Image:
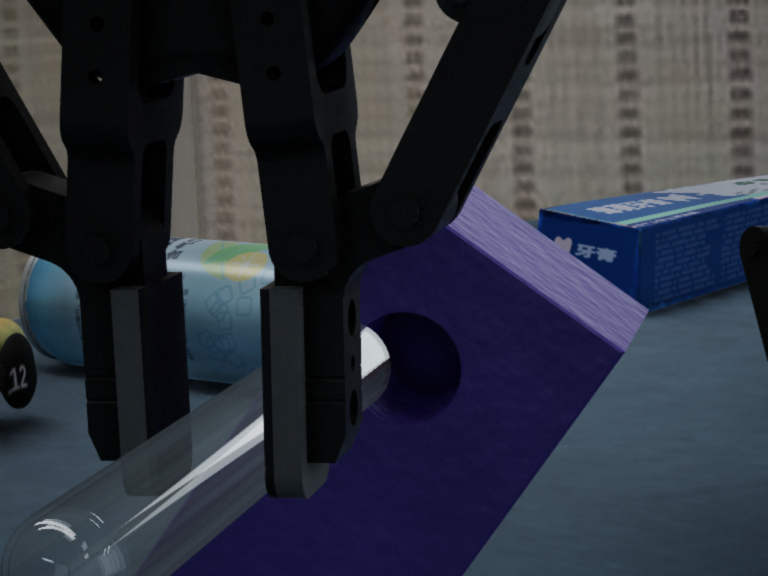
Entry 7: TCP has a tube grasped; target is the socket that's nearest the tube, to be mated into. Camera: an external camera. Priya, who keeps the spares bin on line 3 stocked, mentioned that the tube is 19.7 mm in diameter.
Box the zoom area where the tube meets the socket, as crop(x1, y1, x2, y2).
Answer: crop(180, 150, 520, 490)
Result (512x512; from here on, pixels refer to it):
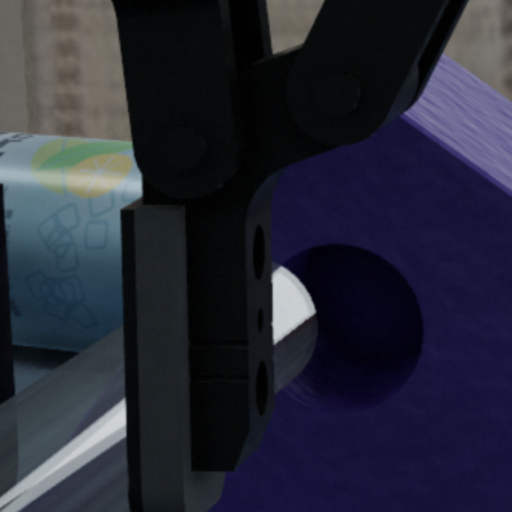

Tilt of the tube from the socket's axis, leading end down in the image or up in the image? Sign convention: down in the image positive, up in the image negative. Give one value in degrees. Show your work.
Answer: Leading end at [250, 324]
50 mm back along its center line: [168, 385]
If it were straight, that would be at [170, 396]
The difference has a component of 10.6 px up in the image
At about 7.53 px/mm, that's 10.6 / 7.53 = 1.4 mm
Its rear end leans asin(1.4 / 50) = 2° that way, so its leading end points down in the image
So: 2

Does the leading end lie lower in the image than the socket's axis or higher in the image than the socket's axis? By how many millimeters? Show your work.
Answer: Leading end at [250, 324], socket at [338, 329]
Gap along the axis ≈ 13.4 mm
Pushed straight in, it lands at [269, 307]
Its miss has a component of 19.0 px up in the image
Scale that way ≈ 6.74 px/mm
Offset = 19.0 / 6.74 = 2.8 mm
So: Higher, 2.8 mm

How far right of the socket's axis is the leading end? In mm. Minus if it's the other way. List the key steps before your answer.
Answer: Leading end at [250, 324], socket at [338, 329]
Gap along the axis ≈ 13.4 mm
Pushed straight in, it lands at [269, 307]
Its miss has a component of 68.9 px left
Scale that way ≈ 6.74 px/mm
Offset = 68.9 / 6.74 = 10.2 mm
So: -10.2

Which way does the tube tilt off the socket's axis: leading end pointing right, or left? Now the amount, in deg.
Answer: 0°
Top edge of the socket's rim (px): [338, 244]
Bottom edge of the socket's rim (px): [338, 413]
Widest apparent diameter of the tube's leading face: 138 px
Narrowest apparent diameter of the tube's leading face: 132 px
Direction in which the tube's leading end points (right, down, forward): [0.20, -0.13, 0.97]
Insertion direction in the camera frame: [0.19, -0.16, 0.97]
